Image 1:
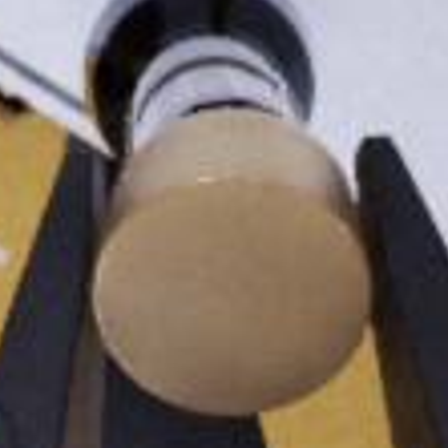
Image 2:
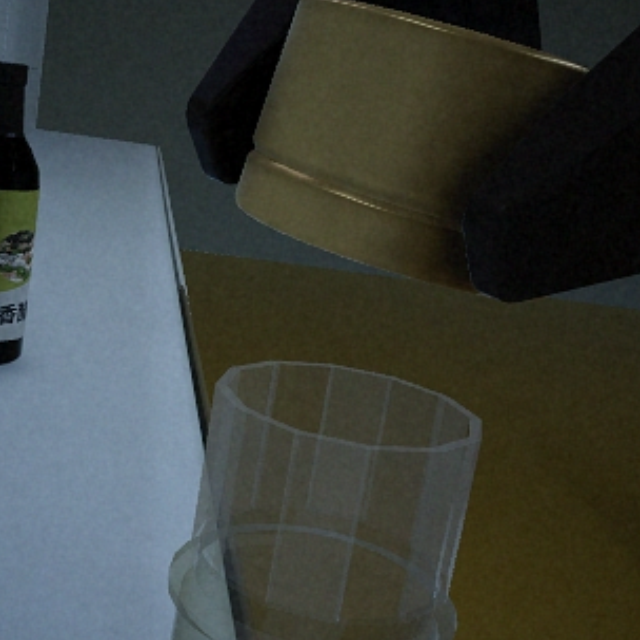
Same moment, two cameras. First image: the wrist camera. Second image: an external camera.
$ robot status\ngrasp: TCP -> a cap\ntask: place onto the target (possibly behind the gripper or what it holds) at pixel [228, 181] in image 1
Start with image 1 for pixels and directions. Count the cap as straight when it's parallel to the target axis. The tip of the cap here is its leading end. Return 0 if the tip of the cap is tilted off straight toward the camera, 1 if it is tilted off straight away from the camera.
0
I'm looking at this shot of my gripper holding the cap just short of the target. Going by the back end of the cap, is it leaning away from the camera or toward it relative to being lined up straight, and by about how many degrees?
Away from the camera, 3.6°
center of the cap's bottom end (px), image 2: (389, 247)
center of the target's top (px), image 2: (349, 401)
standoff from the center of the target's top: 19.3 mm
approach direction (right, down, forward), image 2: [-0.14, 0.96, 0.25]
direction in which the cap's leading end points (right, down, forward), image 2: [-0.27, 0.93, 0.25]
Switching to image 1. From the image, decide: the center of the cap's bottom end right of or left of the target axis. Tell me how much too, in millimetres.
left, 1.6 mm
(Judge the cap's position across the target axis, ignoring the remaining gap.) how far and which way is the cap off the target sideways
1.6 mm left
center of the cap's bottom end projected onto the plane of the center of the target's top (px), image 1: (219, 182)
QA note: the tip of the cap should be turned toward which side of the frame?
Left
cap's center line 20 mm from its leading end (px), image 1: (237, 290)
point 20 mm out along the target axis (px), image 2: (379, 238)
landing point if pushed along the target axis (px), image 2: (359, 405)
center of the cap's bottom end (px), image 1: (232, 223)
